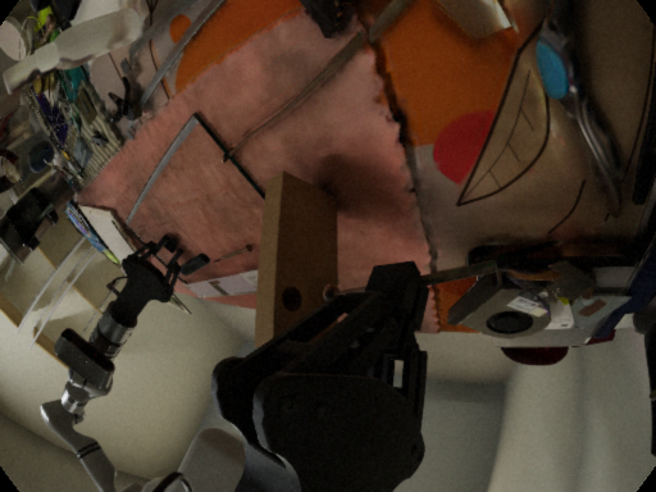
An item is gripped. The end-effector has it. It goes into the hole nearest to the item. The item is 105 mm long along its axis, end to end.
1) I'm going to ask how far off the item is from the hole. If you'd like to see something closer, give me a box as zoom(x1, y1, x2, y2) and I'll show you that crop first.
zoom(240, 250, 370, 380)
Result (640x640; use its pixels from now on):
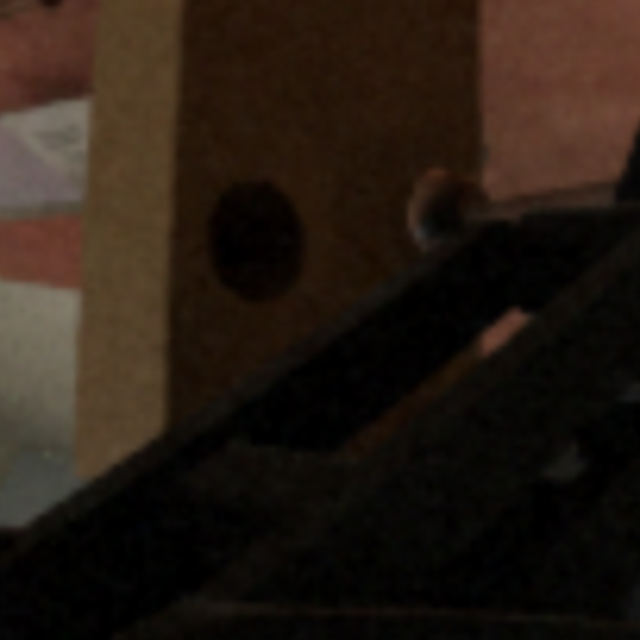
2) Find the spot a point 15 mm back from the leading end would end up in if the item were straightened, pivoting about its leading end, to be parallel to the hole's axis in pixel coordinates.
(550, 203)
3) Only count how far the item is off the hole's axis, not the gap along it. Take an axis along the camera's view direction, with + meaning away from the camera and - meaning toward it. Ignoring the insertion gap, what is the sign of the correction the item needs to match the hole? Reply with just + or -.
-
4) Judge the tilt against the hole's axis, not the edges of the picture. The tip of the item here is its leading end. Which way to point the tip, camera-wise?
Away from the camera.
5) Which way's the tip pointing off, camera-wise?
Toward the camera.
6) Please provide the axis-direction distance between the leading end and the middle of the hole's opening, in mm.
17.8 mm
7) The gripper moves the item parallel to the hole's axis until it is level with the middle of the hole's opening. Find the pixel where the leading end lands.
(311, 234)
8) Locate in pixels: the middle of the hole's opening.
(257, 241)
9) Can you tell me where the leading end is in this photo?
(431, 219)
